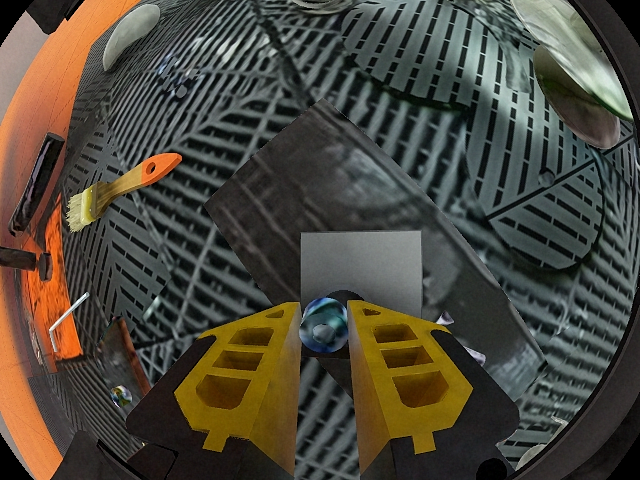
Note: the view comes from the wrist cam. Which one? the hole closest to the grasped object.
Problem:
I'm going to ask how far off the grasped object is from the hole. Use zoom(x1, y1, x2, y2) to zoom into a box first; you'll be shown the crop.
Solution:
zoom(260, 230, 410, 380)
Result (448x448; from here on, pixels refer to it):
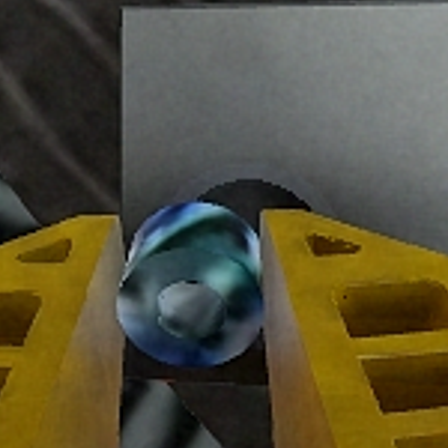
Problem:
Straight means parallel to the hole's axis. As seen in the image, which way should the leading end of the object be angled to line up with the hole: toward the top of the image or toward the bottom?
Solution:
bottom
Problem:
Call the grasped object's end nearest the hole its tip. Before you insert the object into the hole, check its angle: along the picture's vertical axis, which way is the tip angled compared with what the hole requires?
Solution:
Up
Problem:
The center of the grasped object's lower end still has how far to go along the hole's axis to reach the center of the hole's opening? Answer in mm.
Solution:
Can't tell exactly from nearly end-on: probably 2 to 14 mm. A side view would help.
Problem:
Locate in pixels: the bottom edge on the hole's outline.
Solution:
(247, 333)
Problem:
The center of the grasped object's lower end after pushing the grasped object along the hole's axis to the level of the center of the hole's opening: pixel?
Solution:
(205, 245)
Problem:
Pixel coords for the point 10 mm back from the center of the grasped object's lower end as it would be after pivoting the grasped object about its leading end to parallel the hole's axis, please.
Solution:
(184, 272)
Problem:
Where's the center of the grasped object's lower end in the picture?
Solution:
(196, 257)
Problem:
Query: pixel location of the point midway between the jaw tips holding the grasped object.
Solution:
(191, 244)
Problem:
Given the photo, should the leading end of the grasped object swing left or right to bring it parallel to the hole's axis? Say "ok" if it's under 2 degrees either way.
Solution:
right
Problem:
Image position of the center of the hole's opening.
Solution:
(248, 257)
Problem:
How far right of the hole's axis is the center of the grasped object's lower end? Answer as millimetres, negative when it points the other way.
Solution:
-6.3
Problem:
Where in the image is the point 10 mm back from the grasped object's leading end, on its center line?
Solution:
(192, 297)
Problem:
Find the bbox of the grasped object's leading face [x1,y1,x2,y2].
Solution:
[131, 199, 262, 310]
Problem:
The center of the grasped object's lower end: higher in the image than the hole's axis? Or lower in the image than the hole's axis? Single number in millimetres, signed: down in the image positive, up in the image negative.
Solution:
-1.7
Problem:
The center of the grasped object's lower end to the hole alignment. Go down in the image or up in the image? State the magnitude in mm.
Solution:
down, 1.7 mm
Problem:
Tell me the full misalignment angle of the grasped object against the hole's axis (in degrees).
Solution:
20 degrees
